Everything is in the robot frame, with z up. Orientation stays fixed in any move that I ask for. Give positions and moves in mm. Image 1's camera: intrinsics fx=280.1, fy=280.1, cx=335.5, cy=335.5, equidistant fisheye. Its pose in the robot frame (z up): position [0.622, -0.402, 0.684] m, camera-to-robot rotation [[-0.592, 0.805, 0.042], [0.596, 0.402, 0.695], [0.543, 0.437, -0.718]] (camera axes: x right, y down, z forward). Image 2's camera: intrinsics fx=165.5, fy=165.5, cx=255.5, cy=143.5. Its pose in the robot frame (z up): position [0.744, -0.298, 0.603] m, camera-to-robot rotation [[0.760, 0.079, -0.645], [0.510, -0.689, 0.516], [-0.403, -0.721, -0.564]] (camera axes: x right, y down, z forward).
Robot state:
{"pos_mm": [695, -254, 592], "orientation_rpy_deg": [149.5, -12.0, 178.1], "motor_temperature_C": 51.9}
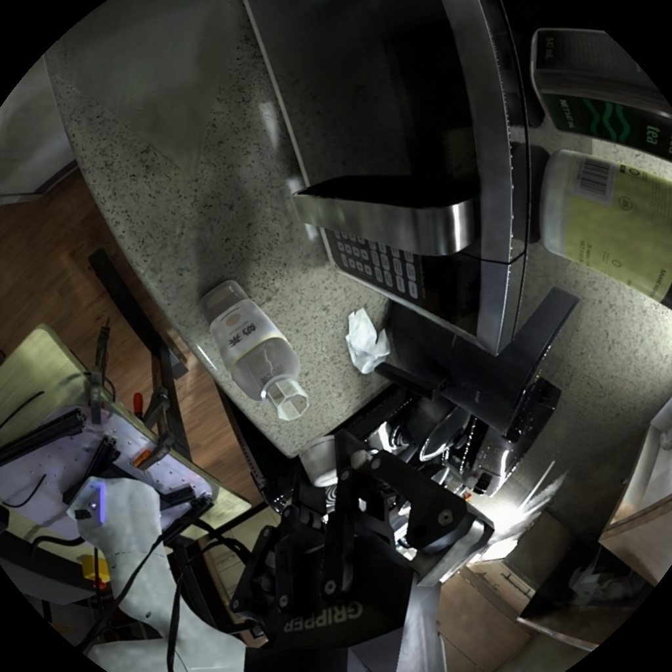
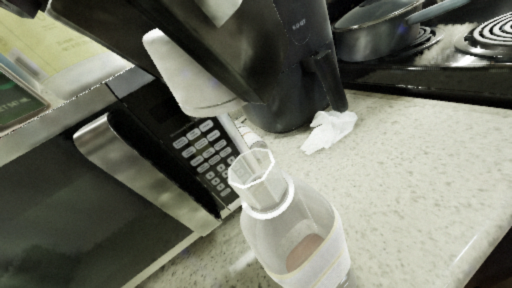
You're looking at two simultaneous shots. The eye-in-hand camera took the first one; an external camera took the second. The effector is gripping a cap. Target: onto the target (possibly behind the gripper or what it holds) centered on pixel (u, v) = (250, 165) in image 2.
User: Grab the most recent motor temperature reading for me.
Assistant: 51.9 C

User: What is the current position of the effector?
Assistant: [695, -254, 592]
